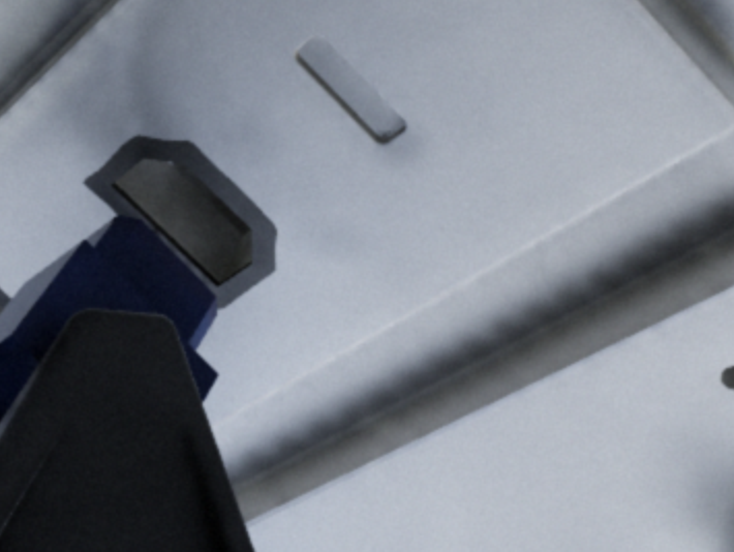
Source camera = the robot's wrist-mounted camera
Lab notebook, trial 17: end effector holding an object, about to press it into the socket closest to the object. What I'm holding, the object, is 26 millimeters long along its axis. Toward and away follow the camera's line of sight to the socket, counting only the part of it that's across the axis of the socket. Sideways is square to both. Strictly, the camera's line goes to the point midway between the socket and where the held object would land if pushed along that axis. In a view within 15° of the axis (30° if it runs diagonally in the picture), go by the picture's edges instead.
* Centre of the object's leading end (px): [158, 272]
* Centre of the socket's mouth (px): [189, 217]
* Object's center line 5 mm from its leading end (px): [140, 298]
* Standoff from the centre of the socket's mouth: 9.6 mm
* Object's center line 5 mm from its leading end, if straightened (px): [143, 298]
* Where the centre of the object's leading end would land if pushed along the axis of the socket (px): [183, 226]
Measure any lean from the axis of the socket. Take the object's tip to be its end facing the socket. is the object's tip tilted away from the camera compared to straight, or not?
no
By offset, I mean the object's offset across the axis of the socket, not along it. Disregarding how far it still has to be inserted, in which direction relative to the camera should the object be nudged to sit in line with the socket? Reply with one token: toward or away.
toward
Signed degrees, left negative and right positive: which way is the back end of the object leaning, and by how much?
-4°
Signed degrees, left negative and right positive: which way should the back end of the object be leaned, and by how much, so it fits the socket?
+4°
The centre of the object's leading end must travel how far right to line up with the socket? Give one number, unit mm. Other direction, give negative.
0.0
